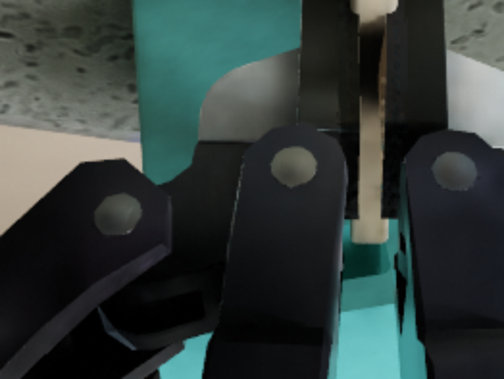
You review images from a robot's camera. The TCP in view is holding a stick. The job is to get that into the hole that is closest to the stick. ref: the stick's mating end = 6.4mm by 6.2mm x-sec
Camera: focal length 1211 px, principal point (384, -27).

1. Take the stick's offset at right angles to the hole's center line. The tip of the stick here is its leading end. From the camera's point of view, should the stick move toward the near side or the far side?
Toward the near side.
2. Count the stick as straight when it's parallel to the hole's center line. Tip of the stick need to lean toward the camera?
Yes
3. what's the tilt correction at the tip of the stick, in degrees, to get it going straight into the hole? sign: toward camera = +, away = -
+7°
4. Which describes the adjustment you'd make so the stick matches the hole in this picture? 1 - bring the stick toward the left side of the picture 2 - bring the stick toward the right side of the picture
1
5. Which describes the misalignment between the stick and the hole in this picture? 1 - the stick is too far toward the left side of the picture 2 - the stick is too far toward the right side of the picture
2
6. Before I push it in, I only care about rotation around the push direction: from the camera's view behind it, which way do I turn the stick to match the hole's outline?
Counterclockwise
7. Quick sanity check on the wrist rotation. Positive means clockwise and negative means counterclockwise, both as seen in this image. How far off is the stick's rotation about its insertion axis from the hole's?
10°
